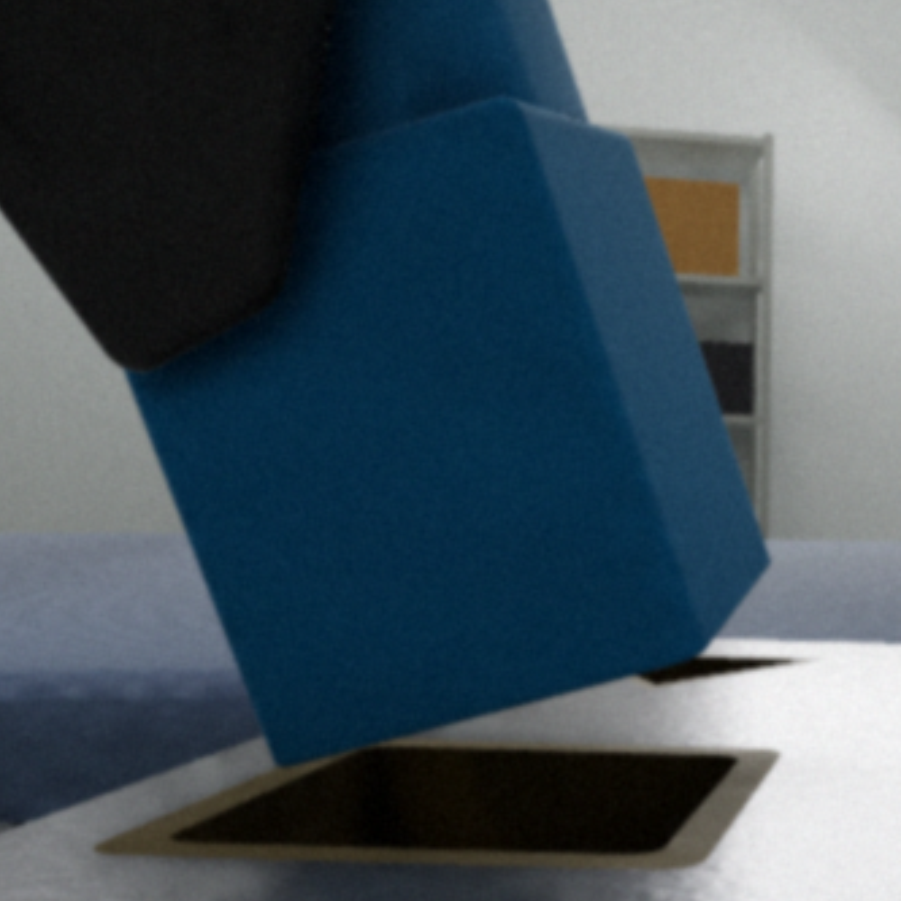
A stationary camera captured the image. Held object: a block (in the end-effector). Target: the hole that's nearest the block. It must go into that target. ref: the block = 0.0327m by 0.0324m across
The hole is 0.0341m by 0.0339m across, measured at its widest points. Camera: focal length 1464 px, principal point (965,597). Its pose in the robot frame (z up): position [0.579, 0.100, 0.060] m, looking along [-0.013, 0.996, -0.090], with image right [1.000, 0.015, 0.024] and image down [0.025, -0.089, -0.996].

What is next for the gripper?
Tilt the block's back end 18° to the right and 2° further from the camera, pivoting on its bottom. Move the block 5 mm to the left and 2 mm nearer to the camera. Then guide it straight in.

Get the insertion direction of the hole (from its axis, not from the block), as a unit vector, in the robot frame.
[0.00, 0.00, -1.00]

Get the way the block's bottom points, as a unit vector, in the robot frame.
[0.29, 0.13, -0.95]

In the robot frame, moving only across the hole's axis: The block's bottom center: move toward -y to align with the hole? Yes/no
yes
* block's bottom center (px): (551,654)
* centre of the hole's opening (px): (492,792)
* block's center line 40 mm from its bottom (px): (374,153)
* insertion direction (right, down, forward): [-0.02, 1.00, 0.09]
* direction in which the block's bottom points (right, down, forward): [0.27, 0.94, 0.21]
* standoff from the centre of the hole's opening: 11 mm
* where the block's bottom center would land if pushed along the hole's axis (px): (551,785)
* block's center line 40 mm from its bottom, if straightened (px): (551,143)
